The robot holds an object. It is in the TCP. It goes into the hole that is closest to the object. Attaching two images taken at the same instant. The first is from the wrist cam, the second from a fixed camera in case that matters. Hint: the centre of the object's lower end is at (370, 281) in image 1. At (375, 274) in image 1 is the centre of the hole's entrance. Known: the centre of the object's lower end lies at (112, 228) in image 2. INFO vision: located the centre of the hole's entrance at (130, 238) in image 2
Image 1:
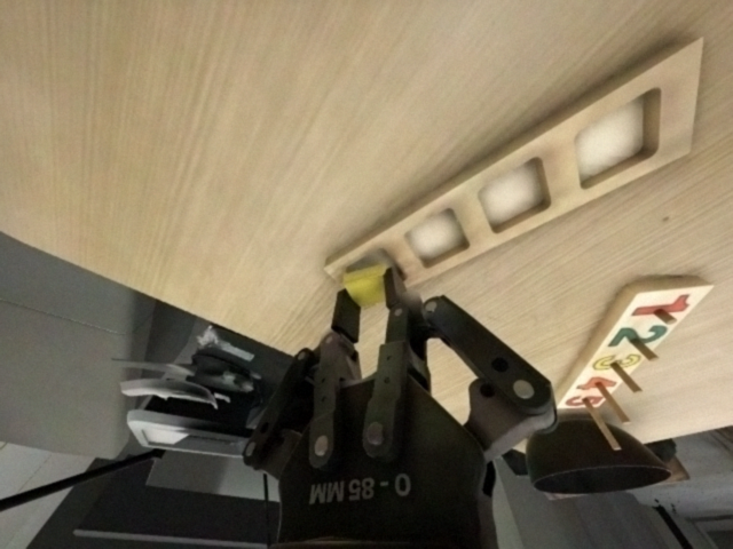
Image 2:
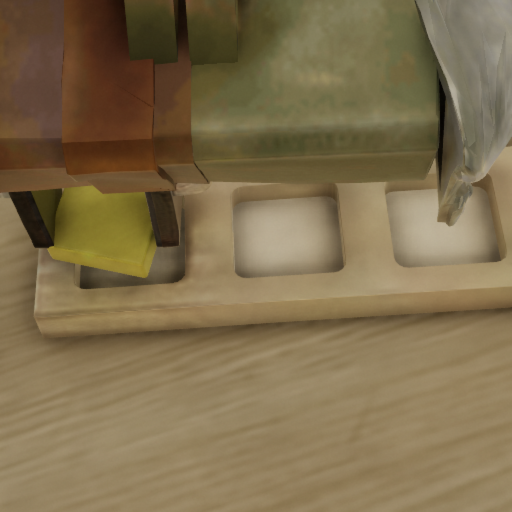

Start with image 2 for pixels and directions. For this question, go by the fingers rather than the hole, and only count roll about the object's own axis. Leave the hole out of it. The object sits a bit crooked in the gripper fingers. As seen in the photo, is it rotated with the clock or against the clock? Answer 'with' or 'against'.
with
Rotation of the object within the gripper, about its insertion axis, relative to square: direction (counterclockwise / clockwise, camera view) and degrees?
clockwise, 14°
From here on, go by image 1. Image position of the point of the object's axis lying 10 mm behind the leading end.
(371, 291)
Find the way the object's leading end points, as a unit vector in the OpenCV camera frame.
[-0.05, -0.71, 0.71]
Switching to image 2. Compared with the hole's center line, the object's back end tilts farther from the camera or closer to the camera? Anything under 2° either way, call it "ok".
closer
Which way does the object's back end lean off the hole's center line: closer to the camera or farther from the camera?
closer
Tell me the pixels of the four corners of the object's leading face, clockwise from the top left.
(79, 178), (172, 197), (147, 279), (51, 259)
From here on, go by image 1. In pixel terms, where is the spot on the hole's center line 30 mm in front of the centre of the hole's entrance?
(376, 301)
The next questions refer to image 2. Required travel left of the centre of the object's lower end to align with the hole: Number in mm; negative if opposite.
-4.6
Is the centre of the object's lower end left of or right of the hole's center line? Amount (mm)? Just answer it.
4.6 mm left
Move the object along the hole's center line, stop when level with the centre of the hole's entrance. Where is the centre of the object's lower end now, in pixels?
(115, 237)
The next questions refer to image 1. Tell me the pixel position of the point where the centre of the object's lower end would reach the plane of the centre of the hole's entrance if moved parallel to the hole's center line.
(370, 276)
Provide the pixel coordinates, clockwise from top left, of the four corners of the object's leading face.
(343, 273), (385, 262), (395, 288), (357, 297)
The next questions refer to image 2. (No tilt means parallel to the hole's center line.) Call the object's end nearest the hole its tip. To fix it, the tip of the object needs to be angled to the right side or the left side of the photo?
It needs to be angled to the left side.
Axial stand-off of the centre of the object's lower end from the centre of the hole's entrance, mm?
5.6 mm
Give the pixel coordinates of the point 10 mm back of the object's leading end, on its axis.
(106, 214)
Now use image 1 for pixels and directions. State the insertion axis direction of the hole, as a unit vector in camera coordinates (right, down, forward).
[0.02, -0.61, 0.79]
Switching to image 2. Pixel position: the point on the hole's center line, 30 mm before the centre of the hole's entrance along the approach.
(115, 183)
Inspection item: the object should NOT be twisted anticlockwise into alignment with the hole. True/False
False
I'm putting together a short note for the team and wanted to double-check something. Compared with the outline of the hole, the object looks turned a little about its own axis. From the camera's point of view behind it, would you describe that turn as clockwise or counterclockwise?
Clockwise
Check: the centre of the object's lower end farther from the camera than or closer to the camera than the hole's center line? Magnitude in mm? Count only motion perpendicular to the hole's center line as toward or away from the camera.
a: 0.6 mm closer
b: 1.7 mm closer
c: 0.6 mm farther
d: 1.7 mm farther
d
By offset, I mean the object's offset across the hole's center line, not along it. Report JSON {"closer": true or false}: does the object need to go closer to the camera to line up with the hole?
{"closer": true}
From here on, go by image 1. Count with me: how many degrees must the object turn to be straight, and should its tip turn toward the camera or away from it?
8 degrees, away from the camera.
